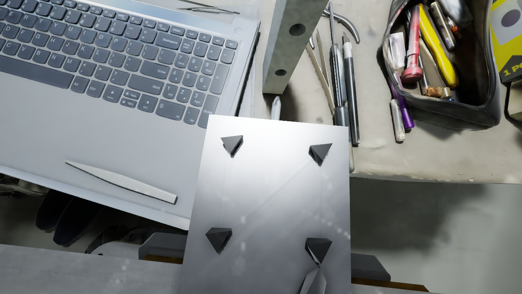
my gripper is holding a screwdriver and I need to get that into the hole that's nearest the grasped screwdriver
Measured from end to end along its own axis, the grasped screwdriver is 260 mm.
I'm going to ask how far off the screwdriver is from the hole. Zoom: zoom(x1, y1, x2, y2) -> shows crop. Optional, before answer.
zoom(240, 40, 340, 140)
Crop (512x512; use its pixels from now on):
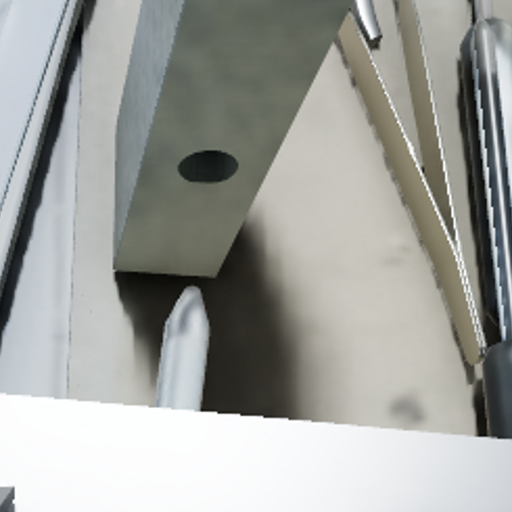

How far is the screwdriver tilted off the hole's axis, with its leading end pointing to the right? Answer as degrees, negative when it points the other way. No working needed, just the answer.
+6

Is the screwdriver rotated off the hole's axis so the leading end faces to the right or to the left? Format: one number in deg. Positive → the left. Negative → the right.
-6

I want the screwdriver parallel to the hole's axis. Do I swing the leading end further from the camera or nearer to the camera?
nearer

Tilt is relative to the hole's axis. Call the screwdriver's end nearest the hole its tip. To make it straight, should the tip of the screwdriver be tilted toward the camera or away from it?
The tip should be tilted 15° toward the camera.

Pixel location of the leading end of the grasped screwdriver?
(192,286)

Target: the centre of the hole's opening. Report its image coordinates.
(208,167)

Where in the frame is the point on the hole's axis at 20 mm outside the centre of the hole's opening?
(207,271)

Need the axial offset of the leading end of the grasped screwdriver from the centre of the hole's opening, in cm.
2.30 cm

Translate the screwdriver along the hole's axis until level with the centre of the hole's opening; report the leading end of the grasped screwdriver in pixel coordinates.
(193,167)
